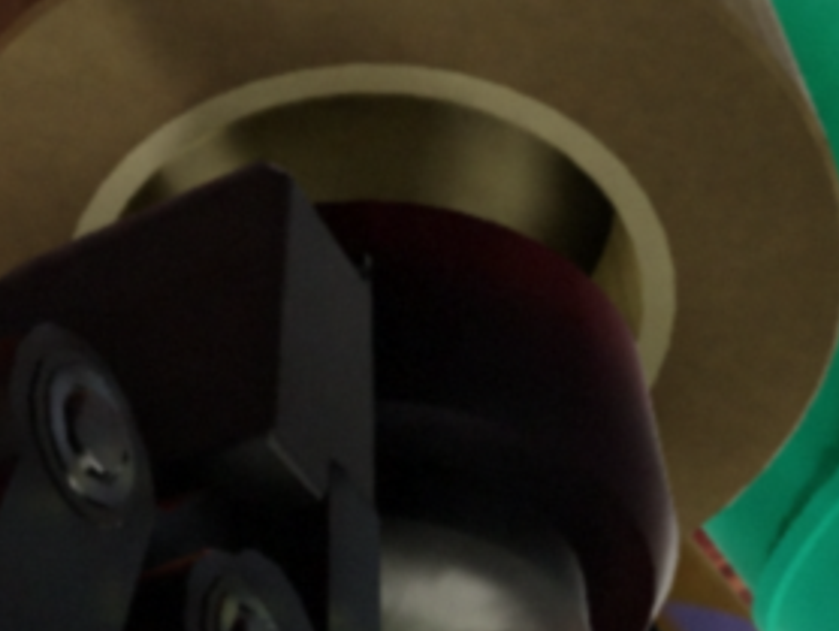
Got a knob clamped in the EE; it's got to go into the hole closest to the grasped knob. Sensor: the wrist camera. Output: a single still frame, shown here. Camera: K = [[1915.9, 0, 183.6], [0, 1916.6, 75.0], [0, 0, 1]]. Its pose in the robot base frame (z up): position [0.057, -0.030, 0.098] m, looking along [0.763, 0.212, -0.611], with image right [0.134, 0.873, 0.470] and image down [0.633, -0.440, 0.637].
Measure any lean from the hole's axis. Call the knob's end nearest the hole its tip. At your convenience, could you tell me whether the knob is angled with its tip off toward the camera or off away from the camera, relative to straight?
Toward
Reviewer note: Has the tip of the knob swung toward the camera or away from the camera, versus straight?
The tip has swung 5° toward the camera.
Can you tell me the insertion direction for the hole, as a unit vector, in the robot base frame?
[0.29, 0.46, -0.84]
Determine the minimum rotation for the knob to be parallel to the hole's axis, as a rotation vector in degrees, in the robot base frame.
[-4, -4, -3]
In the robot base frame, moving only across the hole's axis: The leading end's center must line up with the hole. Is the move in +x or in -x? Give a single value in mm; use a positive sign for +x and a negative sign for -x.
-0.2
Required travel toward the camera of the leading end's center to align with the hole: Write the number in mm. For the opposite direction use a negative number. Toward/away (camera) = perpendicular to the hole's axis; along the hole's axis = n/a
0.2
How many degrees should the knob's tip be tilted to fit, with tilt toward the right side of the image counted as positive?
-4°
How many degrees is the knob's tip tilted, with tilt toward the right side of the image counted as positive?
4°
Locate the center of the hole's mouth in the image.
[364, 319]
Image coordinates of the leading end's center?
[375, 394]
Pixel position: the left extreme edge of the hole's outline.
[93, 331]
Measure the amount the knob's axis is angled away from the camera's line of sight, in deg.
48 degrees
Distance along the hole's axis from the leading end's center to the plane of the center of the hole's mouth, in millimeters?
6.0 mm
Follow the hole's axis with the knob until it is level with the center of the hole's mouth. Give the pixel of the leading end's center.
[371, 321]
